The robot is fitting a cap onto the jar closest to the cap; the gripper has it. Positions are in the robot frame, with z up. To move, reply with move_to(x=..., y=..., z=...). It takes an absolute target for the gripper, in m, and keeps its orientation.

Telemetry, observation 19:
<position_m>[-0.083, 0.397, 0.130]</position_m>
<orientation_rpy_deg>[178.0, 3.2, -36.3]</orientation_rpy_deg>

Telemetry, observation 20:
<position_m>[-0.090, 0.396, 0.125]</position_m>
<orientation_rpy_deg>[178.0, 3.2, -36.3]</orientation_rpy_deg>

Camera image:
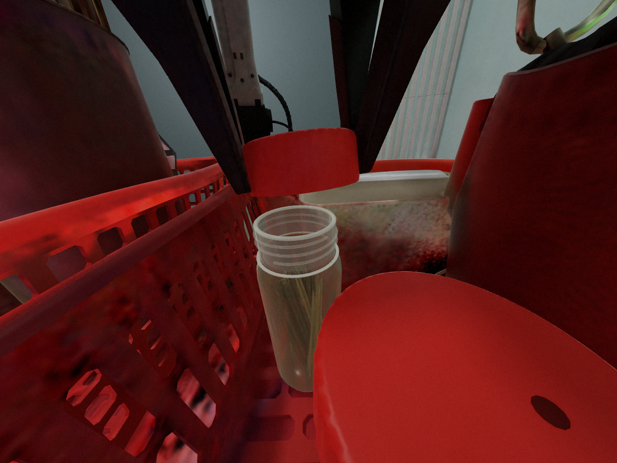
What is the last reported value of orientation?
[178.0, 3.2, -36.3]
